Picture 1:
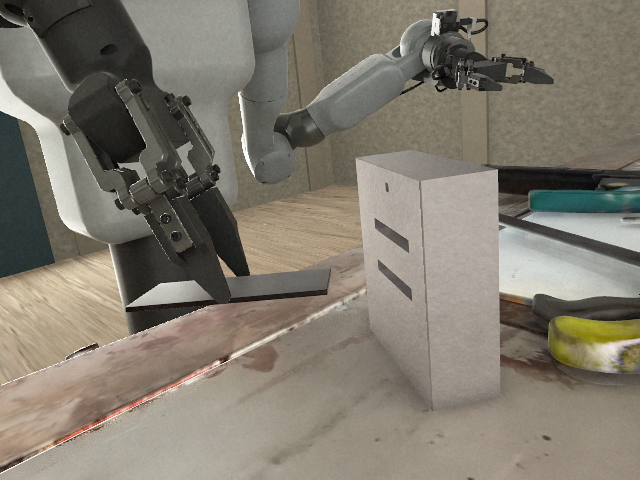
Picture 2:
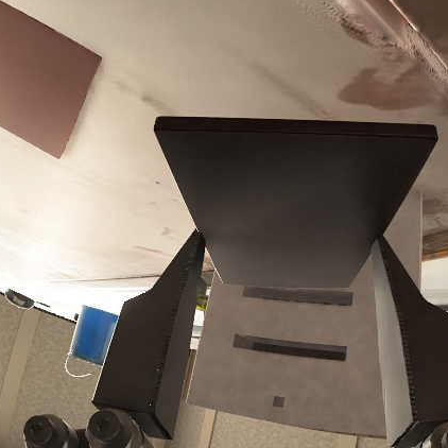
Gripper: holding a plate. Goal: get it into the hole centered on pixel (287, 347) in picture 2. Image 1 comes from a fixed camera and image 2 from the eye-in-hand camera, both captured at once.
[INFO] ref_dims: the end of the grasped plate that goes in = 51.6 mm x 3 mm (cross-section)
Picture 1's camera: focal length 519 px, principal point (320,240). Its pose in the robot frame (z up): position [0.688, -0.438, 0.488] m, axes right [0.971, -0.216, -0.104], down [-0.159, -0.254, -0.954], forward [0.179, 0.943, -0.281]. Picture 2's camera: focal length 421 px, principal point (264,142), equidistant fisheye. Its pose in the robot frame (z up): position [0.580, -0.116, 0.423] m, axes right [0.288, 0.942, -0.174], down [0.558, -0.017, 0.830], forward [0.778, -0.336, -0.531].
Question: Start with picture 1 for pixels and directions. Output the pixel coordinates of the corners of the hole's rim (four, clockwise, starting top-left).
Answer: (374,217), (408,240), (409,253), (375,228)
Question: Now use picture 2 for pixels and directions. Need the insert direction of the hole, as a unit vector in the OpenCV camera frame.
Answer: [0.29, 0.56, 0.78]
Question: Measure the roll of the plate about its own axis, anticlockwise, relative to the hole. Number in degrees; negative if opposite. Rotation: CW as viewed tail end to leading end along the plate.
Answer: 7
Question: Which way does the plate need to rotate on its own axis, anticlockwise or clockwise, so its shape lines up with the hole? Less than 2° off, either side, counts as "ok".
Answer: Clockwise
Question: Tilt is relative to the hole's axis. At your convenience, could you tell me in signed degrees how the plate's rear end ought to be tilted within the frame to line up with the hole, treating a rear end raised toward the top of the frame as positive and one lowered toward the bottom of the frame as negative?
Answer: +2°
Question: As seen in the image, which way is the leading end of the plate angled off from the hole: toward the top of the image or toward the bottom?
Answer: top
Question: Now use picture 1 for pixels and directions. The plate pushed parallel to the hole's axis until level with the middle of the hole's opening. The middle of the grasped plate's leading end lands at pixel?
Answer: (390,269)
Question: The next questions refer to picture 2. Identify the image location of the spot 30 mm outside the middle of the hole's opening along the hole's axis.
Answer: (270,339)
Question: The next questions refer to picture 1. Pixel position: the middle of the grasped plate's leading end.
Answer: (329,280)
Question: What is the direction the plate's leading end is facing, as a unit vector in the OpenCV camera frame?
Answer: [0.99, -0.10, -0.08]
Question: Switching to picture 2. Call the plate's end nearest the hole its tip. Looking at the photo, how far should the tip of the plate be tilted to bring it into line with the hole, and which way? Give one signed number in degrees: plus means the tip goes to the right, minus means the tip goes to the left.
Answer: 15°
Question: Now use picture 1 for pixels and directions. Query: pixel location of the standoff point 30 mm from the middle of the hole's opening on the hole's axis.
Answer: (339,242)
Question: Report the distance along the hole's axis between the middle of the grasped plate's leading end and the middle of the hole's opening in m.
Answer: 0.0368 m
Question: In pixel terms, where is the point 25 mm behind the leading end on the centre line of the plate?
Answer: (286,284)
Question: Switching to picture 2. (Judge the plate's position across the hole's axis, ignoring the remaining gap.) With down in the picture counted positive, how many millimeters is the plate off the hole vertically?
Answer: -21.6 mm
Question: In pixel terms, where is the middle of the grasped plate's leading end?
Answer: (285,283)
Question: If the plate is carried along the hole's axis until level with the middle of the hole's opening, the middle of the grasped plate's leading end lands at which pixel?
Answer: (304,303)
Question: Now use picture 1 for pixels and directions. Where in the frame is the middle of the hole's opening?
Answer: (390,234)
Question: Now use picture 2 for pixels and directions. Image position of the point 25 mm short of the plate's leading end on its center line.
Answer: (287,266)
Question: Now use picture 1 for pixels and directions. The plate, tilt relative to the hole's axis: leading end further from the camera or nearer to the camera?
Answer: Nearer
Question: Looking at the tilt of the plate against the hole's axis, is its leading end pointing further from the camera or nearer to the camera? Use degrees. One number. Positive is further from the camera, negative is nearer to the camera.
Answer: -15
